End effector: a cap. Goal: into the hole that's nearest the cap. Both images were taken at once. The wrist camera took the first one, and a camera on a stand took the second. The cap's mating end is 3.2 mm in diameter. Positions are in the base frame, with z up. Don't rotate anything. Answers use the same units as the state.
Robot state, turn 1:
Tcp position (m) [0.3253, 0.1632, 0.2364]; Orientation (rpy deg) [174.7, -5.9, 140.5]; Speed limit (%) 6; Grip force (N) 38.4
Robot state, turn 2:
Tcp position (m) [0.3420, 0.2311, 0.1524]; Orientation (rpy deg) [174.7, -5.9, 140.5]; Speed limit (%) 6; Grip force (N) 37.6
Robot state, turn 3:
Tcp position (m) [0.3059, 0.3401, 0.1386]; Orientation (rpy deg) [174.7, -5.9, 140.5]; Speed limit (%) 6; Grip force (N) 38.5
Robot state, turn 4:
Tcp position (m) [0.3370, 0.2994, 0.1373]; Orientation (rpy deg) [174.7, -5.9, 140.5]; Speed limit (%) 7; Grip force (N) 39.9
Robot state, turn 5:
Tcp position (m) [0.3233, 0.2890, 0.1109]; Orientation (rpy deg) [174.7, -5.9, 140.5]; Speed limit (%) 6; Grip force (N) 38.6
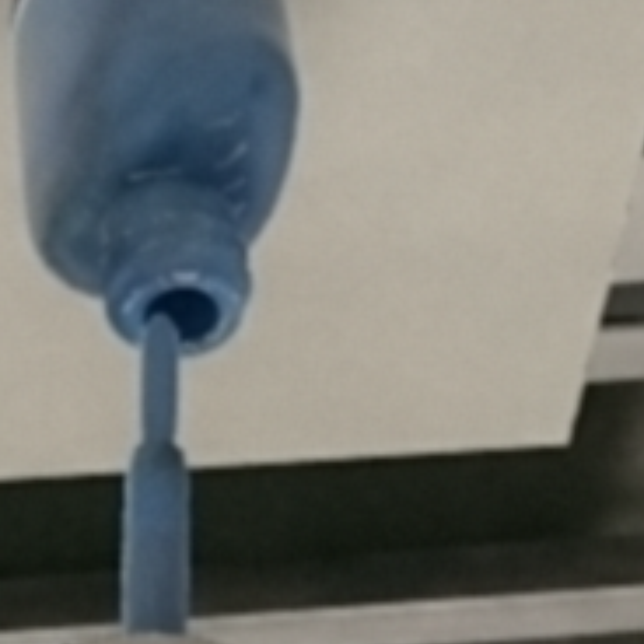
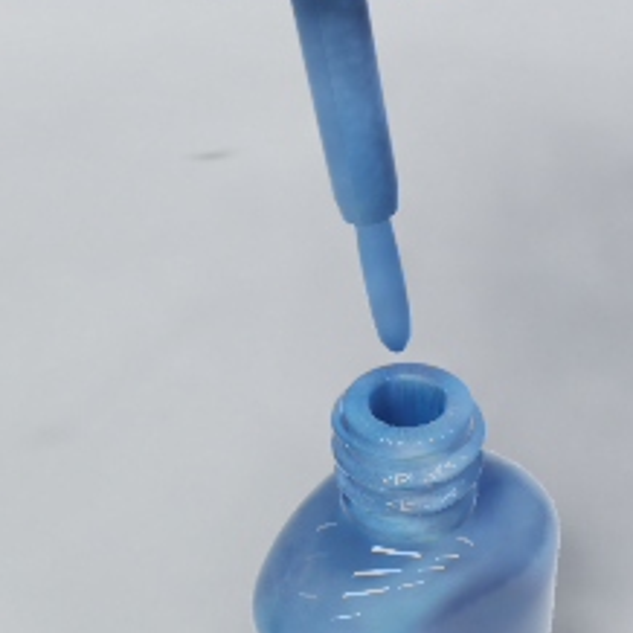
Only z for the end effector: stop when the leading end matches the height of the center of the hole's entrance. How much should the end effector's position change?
[0.0000, 0.0000, -0.0029]
